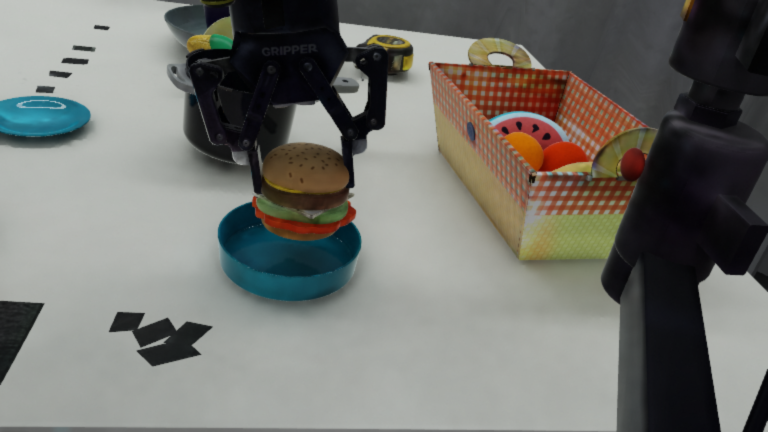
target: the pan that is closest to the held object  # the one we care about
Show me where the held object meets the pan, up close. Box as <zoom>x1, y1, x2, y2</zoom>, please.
<zoom>180, 80, 440, 340</zoom>
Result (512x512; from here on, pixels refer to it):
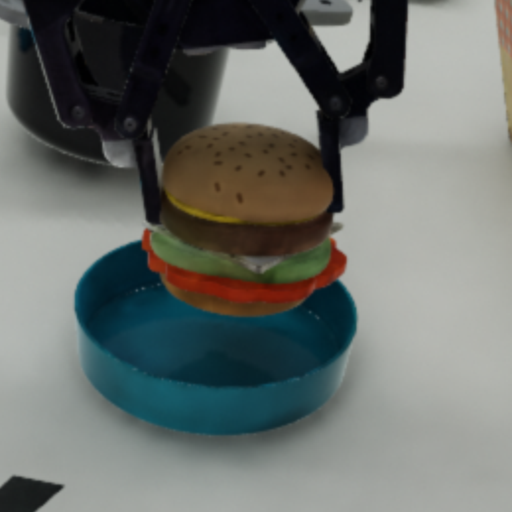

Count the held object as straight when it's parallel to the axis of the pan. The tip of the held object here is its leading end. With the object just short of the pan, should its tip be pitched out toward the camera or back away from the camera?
Back away from the camera

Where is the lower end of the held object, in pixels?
(235, 284)

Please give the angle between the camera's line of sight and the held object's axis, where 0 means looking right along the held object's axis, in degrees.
63°

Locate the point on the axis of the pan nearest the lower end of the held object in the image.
(220, 285)

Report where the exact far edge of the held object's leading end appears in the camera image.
(238, 252)

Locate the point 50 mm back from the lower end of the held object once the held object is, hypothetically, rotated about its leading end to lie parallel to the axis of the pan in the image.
(247, 175)

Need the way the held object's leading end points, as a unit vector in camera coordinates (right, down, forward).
[-0.15, 0.89, 0.43]

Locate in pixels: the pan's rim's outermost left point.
(78, 290)

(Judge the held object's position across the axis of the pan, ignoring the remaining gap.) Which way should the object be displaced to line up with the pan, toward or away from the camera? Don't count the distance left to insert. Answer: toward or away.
toward

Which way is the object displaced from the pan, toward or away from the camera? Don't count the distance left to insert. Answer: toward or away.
away

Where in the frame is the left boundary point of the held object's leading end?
(162, 276)

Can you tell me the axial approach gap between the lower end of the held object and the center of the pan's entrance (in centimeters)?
0.88 cm

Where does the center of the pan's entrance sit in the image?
(218, 303)

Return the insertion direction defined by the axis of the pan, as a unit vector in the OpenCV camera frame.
[-0.15, 0.85, 0.51]

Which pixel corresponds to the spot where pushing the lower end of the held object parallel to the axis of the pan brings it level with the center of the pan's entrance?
(233, 302)

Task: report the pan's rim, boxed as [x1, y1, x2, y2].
[78, 233, 352, 387]
